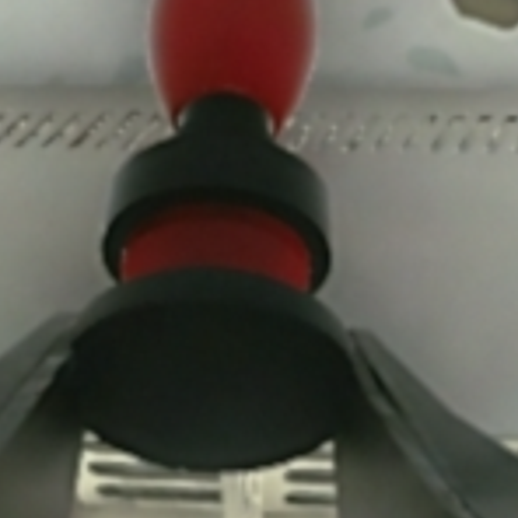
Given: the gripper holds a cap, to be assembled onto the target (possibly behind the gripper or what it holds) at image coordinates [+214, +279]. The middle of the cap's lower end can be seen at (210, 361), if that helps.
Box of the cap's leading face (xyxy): [68, 263, 354, 439]
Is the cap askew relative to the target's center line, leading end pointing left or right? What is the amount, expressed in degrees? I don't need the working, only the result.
0°
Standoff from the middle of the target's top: 24.1 mm
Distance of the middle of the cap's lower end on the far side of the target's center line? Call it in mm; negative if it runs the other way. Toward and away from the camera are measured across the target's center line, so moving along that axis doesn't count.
-14.6
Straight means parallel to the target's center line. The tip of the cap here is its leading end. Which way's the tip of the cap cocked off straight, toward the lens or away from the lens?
Away
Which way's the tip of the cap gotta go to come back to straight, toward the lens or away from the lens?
Toward
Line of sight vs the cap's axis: 53°
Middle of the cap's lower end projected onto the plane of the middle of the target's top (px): (220, 224)
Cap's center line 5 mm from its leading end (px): (209, 390)
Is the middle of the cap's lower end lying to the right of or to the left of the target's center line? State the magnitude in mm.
0.4 mm right
